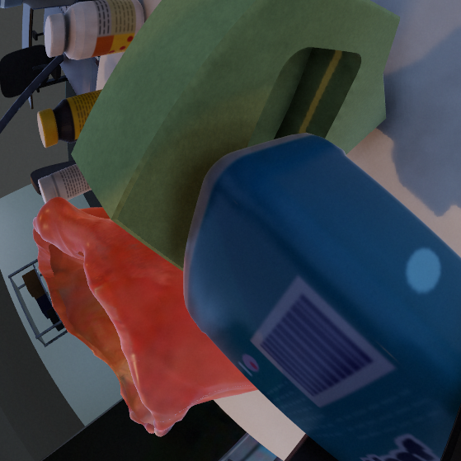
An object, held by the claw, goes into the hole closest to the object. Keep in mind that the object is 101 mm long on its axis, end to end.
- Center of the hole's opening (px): (289, 148)
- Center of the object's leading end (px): (232, 224)
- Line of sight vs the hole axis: 65.9 deg
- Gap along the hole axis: 7.9 mm
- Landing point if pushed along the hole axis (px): (213, 205)
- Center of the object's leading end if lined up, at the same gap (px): (309, 163)
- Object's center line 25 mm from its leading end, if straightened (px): (303, 293)
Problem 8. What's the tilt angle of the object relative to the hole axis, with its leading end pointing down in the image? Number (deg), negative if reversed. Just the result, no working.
-0.7
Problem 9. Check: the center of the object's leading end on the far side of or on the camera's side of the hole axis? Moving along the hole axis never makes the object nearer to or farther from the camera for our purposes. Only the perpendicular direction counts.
Camera's side
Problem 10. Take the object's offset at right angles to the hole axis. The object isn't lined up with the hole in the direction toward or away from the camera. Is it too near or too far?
Too near
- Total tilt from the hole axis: 1.0 deg
